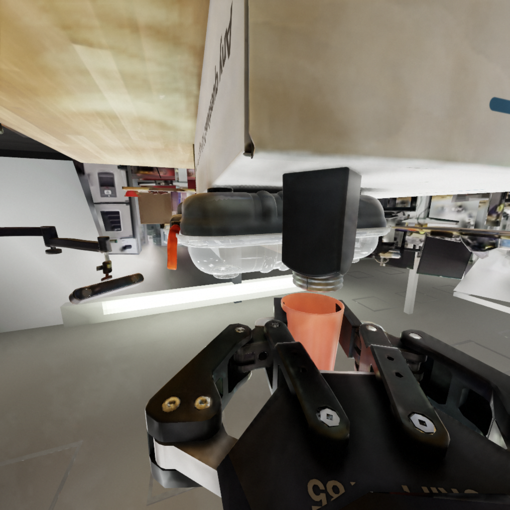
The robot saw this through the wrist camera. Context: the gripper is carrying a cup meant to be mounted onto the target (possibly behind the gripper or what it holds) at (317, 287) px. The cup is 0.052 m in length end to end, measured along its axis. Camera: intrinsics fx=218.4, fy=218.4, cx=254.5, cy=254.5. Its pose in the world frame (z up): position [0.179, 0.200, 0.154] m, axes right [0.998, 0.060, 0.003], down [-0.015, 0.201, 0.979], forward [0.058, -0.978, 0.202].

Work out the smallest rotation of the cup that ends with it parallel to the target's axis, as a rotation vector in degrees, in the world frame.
[4, 1, 0]
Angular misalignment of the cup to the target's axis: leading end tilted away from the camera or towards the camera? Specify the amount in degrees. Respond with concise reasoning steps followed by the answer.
Leading end at (311, 301)
30 mm back along its center line: (310, 344)
If it were straight, that would be at (309, 342)
The difference has a component of 1.8 px towards the camera
At about 0.84 px/mm, that's 1.8 / 0.84 = 2.1 mm
Its tail end leans asin(2.1 / 30) = 4° that way, so its leading end points away from the camera
Answer: away, 4°
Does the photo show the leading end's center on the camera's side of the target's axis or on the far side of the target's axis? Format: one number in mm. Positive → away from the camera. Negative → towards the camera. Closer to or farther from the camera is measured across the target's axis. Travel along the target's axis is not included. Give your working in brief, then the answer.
Leading end at (311, 301), target at (317, 287)
Gap along the axis ≈ 10.7 mm
Pushed straight on, it lands at (312, 286)
Its miss has a component of 1.2 px away from the camera
Scale that way ≈ 0.52 px/mm
Offset = 1.2 / 0.52 = 2.3 mm
Answer: 2.3
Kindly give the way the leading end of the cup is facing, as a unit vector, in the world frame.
[0.01, -0.07, -1.00]
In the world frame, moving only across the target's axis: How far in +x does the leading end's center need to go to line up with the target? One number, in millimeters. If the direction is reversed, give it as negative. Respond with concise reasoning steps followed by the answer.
Move right ≈ 2.9 mm, along [0.94, 0.33, 0.00]
Move away from the camera ≈ -2.4 mm, along [0.33, -0.94, 0.00]
x: 2.9 × 0.94 + -2.4 × 0.33 = 1.9 mm
Answer: 1.9
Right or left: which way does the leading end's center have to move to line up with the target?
right
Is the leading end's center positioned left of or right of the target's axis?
left
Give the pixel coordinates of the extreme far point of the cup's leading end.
(312, 292)
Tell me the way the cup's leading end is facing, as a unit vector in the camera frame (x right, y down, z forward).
[0.00, -0.99, -0.13]
